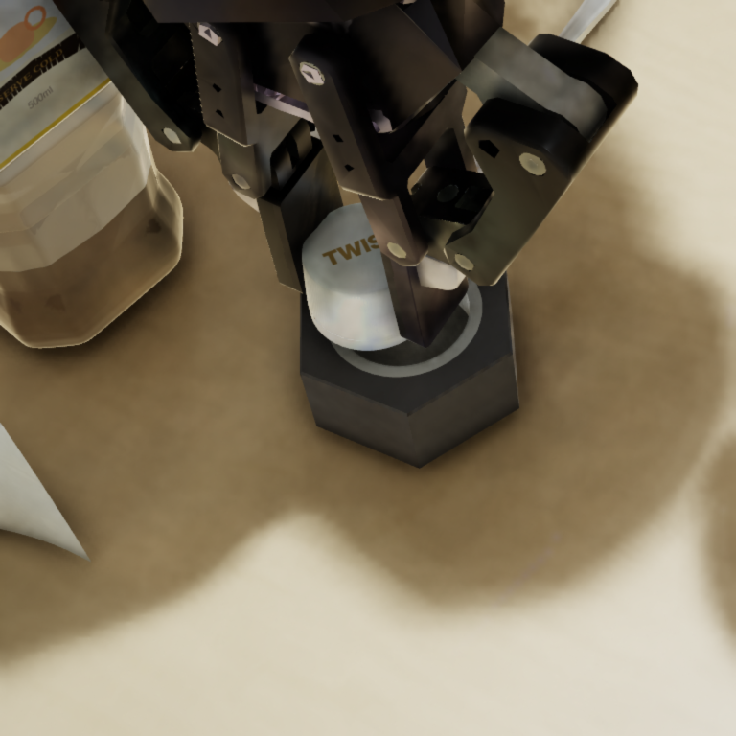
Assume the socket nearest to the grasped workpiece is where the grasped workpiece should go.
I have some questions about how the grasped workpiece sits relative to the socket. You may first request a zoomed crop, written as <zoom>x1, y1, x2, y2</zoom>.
<zoom>190, 90, 560, 460</zoom>
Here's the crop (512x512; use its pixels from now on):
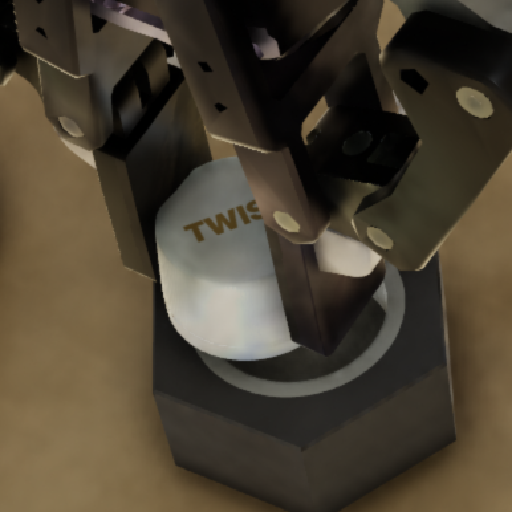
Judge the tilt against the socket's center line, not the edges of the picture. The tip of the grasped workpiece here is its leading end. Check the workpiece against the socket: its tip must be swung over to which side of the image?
Right
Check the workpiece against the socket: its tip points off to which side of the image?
Left
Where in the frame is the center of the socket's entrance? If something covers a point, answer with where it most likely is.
[295, 307]
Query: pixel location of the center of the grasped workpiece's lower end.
[253, 290]
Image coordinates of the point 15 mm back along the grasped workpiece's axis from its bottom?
[243, 239]
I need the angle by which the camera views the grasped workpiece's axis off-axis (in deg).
37
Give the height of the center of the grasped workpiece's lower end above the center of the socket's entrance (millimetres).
3.6
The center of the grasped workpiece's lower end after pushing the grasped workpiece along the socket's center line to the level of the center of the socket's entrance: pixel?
[255, 301]
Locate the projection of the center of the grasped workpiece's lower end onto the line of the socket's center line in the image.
[293, 296]
